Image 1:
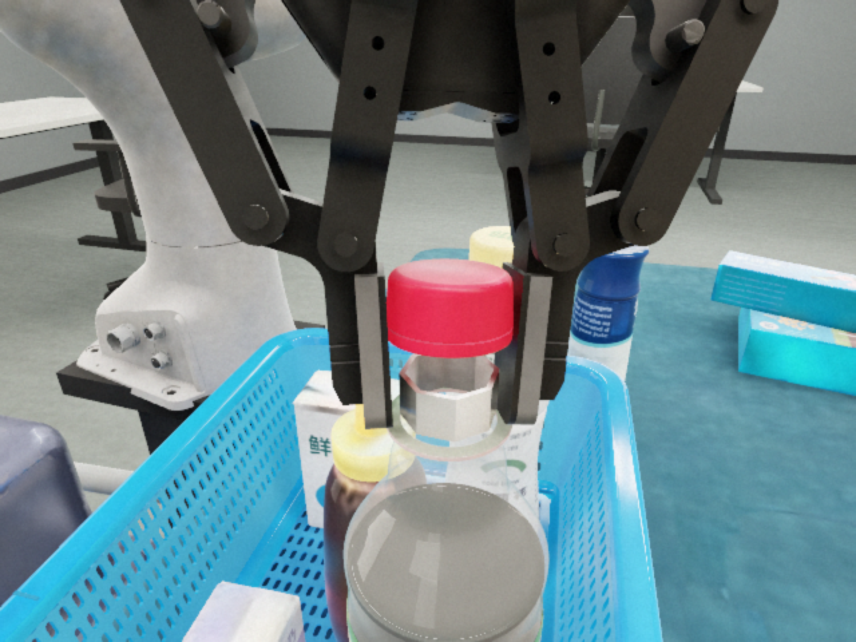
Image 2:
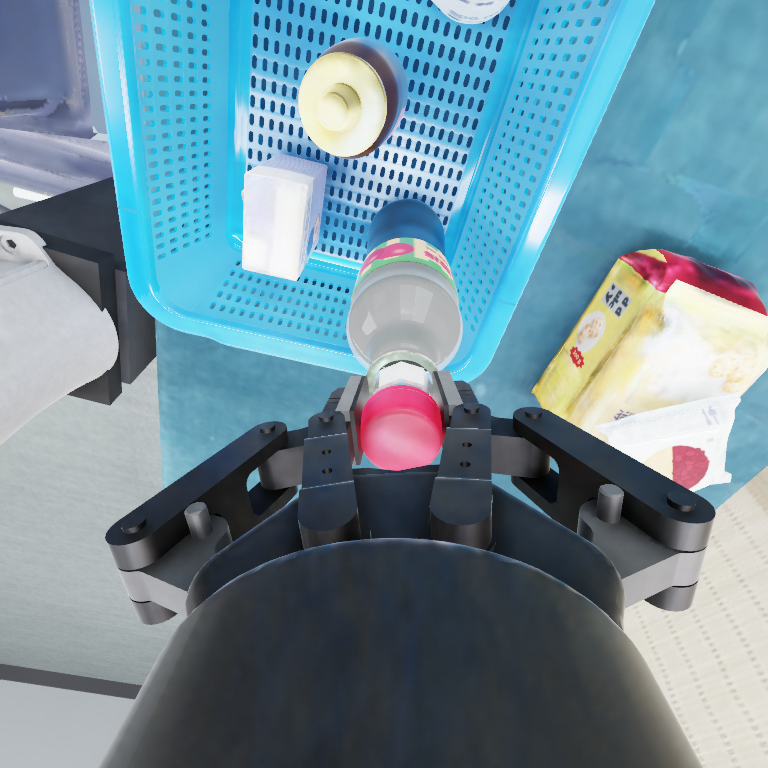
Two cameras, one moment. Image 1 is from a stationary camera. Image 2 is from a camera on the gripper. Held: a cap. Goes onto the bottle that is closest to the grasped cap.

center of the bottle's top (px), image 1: (449, 371)
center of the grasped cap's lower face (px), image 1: (448, 334)
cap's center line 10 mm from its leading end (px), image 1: (449, 295)
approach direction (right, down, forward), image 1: [0.00, 0.89, 0.45]
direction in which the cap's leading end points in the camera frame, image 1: [-0.02, 0.95, 0.32]
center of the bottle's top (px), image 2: (402, 403)
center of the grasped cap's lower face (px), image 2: (401, 419)
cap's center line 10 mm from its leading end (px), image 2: (401, 434)
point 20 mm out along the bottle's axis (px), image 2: (402, 437)
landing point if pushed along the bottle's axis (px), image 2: (401, 403)
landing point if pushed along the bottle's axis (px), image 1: (447, 370)
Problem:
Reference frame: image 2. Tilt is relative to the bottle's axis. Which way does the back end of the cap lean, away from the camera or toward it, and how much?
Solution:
Toward the camera, 8 degrees.
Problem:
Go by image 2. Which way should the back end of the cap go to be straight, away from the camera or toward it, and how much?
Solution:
Away from the camera, 8 degrees.
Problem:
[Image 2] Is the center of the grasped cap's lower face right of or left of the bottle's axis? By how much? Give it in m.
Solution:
0.001 m left
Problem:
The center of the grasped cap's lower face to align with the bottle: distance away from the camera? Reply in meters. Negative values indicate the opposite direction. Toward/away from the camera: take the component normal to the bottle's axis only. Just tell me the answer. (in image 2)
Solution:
0.000
